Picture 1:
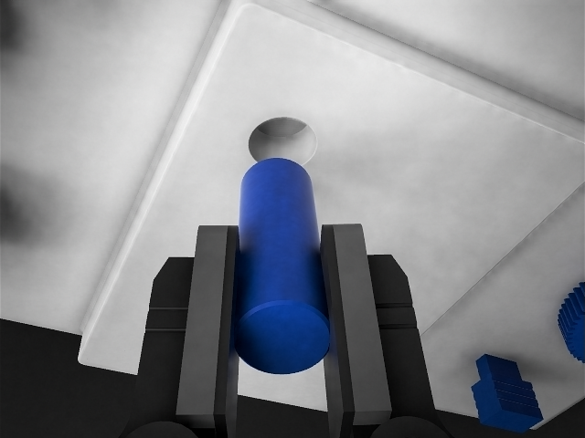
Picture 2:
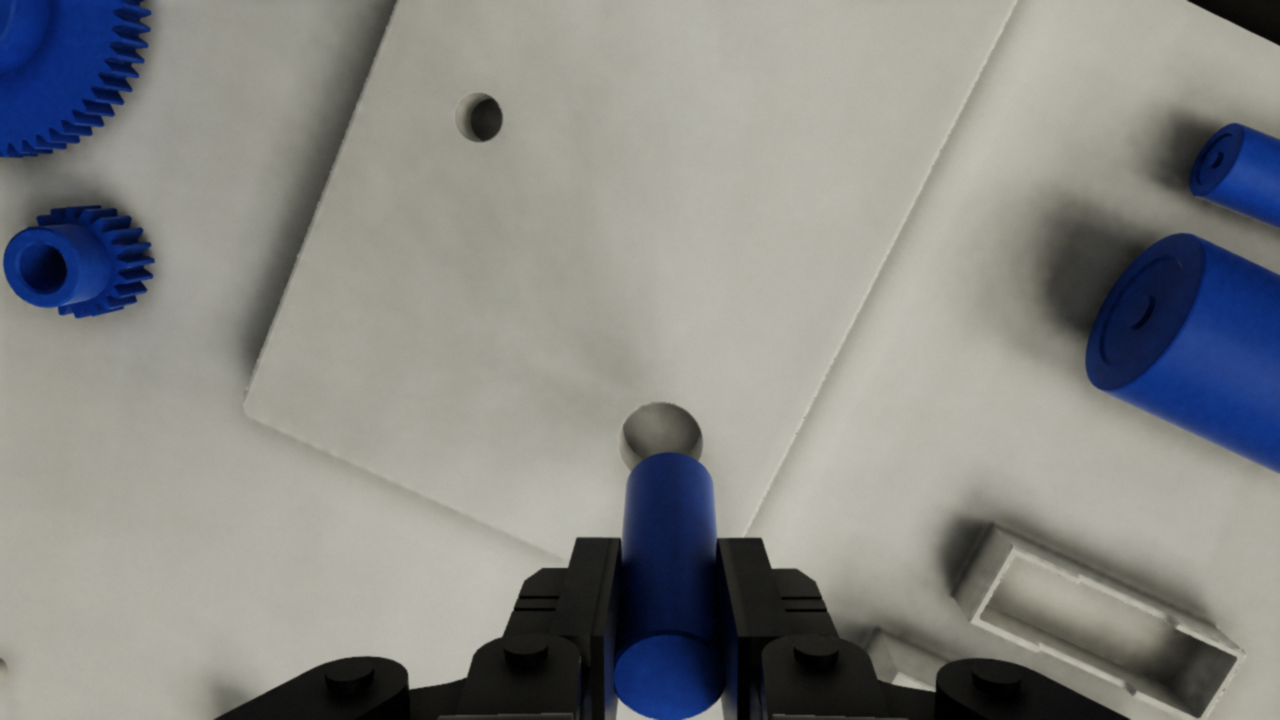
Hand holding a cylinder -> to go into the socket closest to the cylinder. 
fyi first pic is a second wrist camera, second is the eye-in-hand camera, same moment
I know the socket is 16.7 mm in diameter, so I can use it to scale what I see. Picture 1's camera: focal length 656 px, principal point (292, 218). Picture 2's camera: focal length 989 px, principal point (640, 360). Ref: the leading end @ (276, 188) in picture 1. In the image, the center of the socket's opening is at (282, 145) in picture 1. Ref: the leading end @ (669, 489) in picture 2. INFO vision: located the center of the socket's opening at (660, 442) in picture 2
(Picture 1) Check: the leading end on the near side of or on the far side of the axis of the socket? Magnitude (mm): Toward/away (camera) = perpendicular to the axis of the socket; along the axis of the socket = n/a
3.5 mm to the near side
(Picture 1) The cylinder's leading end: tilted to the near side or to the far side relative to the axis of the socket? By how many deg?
14° to the far side
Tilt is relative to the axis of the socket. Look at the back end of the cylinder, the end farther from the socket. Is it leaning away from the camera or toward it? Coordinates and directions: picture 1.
Toward it
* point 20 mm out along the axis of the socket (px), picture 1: (286, 201)
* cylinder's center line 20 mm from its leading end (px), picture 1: (278, 238)
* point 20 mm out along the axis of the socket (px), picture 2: (657, 472)
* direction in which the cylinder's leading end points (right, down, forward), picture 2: [0.03, -0.41, 0.91]
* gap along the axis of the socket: 19.4 mm
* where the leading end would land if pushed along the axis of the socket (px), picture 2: (671, 459)
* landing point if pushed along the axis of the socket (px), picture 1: (273, 134)
